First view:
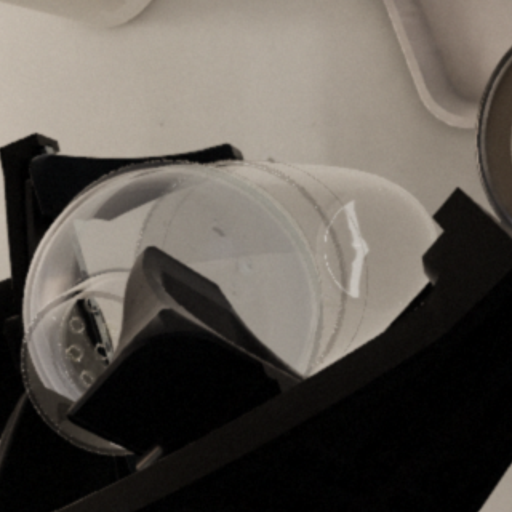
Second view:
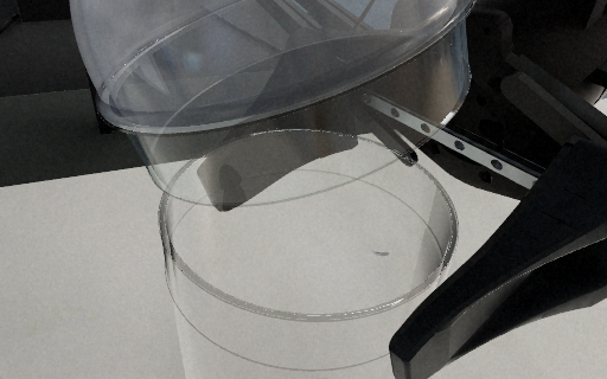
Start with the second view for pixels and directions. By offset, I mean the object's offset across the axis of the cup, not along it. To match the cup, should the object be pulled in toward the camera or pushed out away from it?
Pushed out
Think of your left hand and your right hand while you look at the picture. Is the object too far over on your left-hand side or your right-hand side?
It's too far over on the left-hand side.
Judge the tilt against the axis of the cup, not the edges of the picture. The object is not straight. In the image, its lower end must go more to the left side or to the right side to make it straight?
left
